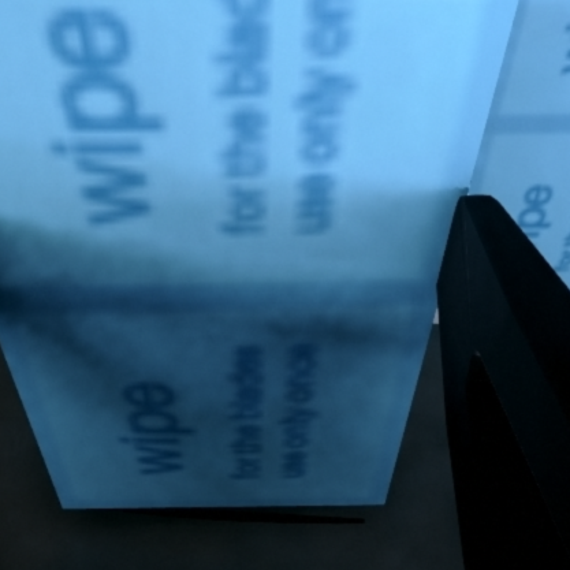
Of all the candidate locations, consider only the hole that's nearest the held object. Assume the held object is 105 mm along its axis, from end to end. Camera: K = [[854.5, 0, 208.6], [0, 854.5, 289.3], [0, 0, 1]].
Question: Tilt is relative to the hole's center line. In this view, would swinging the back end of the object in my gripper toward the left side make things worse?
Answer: Yes

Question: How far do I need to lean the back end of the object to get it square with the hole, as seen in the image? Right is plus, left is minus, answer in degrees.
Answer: 9.4°

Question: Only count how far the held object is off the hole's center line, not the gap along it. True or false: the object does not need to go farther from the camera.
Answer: False

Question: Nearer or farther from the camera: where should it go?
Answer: farther

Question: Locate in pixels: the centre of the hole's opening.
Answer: (214, 514)

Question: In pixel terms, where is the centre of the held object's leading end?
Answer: (222, 505)

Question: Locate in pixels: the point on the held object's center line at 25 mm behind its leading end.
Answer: (217, 424)

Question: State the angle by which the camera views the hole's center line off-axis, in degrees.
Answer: 26.1

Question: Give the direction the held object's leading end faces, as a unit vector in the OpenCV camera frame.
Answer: [0.04, 0.64, 0.77]

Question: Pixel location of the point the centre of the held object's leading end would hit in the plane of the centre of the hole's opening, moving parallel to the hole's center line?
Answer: (215, 525)
